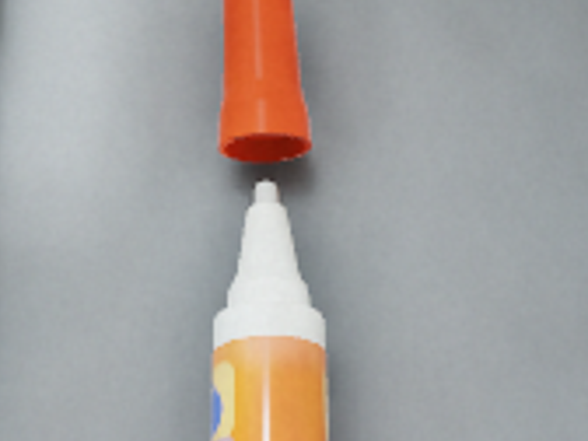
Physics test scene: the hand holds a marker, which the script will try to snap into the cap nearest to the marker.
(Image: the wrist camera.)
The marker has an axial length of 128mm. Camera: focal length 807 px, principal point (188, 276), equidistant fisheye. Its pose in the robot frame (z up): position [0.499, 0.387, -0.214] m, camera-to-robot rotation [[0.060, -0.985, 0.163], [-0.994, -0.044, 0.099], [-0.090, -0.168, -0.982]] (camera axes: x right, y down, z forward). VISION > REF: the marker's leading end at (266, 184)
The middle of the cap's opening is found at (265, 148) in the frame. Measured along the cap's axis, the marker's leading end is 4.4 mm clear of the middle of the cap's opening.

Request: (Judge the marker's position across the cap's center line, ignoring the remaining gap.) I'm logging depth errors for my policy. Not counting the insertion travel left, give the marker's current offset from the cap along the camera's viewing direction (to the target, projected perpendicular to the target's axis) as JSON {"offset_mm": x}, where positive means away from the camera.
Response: {"offset_mm": 4}
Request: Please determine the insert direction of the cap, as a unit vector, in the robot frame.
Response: [1.00, 0.08, 0.00]
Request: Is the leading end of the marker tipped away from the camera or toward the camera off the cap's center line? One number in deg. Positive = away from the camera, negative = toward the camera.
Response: 16
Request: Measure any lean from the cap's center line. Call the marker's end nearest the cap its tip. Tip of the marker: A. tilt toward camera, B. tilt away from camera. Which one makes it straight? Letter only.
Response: A
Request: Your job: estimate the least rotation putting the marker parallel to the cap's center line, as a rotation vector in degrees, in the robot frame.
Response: [1, -16, 1]
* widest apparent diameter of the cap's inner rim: 83 px
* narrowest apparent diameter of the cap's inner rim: 26 px
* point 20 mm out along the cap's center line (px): (270, 276)
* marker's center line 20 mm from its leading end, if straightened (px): (270, 310)
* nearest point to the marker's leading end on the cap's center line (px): (266, 176)
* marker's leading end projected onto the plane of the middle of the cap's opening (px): (265, 157)
